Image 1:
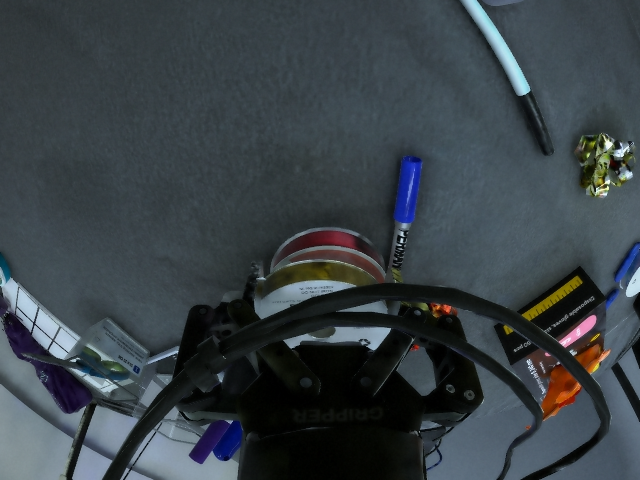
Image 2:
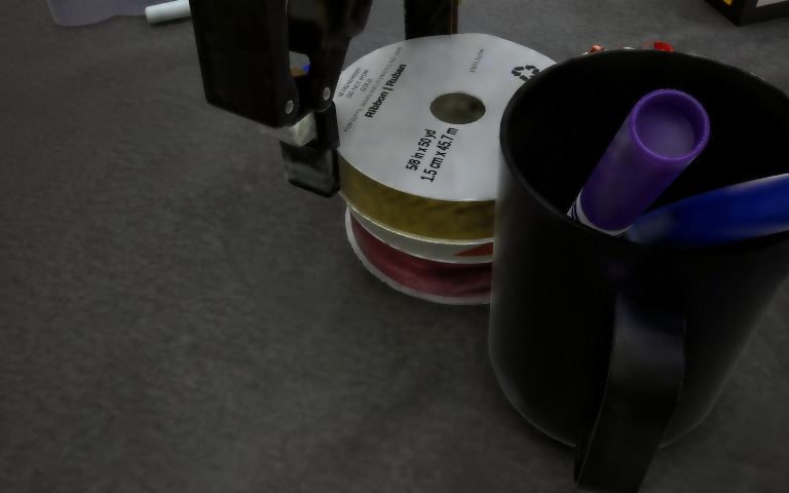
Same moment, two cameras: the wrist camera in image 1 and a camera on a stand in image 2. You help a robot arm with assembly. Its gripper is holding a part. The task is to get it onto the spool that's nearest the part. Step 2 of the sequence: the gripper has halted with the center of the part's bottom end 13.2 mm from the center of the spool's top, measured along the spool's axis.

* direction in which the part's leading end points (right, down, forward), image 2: [0.00, 0.68, 0.73]
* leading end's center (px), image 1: (320, 308)
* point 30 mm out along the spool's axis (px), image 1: (327, 327)
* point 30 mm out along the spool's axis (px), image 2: (463, 110)
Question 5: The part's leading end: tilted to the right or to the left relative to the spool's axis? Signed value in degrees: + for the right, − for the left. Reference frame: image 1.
-1
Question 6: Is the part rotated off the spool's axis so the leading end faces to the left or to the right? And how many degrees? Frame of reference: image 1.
left, 1°
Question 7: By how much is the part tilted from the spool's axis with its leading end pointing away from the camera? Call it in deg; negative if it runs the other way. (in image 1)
-2
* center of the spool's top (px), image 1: (327, 297)
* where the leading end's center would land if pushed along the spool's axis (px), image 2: (453, 177)
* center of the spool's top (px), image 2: (461, 170)
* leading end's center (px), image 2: (454, 152)
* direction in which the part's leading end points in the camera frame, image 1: [0.01, -0.59, 0.80]
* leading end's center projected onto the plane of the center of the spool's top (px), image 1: (320, 296)
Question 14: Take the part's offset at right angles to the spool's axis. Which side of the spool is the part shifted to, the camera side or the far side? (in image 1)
The camera side, 1.3 mm.
